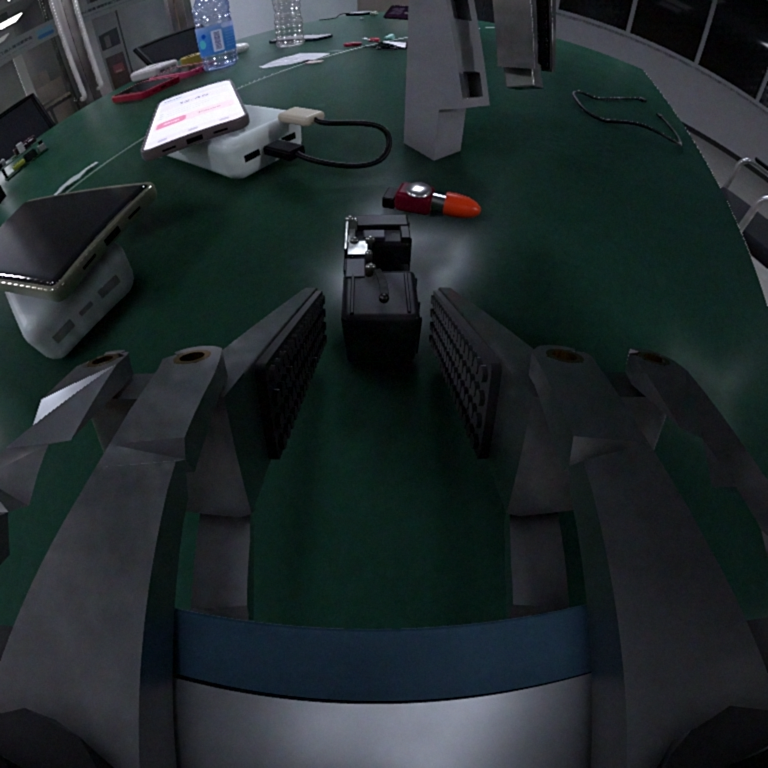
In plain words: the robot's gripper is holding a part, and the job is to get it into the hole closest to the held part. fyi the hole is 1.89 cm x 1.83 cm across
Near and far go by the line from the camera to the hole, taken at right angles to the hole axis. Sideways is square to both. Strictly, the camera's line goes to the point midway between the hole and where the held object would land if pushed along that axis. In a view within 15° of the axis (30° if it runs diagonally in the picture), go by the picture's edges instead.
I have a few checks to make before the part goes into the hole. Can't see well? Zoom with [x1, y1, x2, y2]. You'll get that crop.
[410, 0, 560, 150]
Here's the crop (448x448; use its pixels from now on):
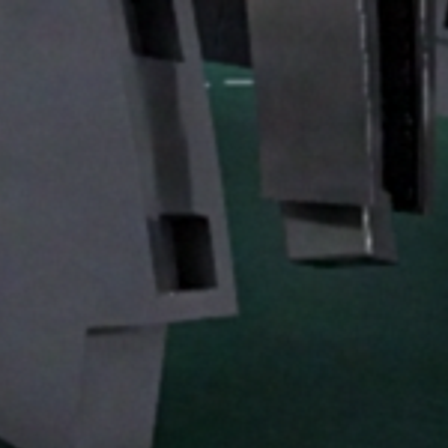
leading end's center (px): [300, 229]
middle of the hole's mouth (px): [189, 252]
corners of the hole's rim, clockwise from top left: [158, 213], [208, 213], [218, 290], [169, 293]
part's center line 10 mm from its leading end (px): [347, 225]
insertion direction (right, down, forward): [-0.68, -0.41, 0.61]
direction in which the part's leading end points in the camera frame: [-0.71, -0.31, 0.63]
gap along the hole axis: 30.0 mm
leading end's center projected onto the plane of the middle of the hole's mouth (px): [173, 236]
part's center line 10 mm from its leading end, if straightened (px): [346, 229]
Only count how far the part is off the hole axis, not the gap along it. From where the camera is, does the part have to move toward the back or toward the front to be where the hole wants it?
back
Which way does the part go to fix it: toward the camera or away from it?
Away from the camera, 5.1 mm.
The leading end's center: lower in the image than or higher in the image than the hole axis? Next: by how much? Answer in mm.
3.9 mm higher
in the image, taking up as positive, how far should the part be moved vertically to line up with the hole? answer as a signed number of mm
-3.9 mm
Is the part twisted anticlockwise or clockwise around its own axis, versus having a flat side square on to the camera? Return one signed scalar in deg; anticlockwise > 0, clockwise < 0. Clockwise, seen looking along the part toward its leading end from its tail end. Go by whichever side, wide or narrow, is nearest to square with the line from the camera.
-9
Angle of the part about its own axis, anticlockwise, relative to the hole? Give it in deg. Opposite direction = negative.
-5
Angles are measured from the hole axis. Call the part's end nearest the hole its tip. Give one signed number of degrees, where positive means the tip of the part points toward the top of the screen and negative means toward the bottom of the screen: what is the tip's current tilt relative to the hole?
-4
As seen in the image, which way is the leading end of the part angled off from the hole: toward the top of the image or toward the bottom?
bottom
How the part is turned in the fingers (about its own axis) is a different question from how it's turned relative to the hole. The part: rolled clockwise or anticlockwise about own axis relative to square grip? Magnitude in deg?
5° clockwise
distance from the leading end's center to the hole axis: 6.4 mm
